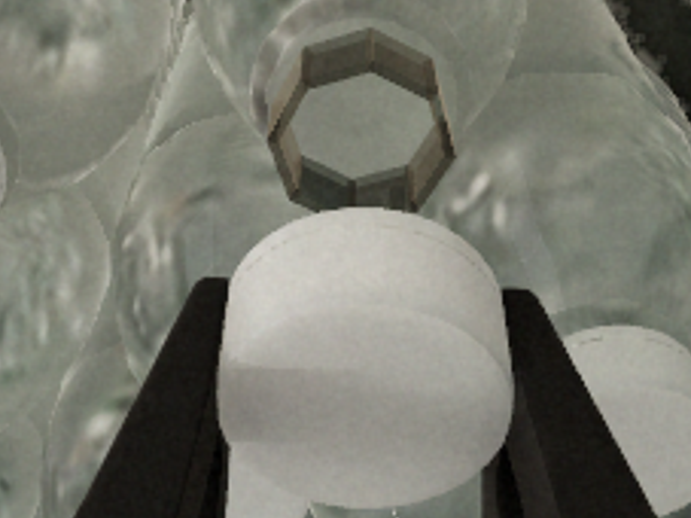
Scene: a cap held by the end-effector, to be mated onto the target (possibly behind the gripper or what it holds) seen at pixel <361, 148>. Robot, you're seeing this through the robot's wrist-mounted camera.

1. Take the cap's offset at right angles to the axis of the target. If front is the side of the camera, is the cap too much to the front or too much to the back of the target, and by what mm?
Too much to the back, 5.3 mm.
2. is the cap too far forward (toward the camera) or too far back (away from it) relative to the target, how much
too far back, 5.3 mm
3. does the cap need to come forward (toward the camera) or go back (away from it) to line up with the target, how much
forward, 5.3 mm
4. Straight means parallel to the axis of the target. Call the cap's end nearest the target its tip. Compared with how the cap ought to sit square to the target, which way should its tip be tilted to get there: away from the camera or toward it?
Away from the camera
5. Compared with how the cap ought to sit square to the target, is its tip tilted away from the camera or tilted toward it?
Toward it
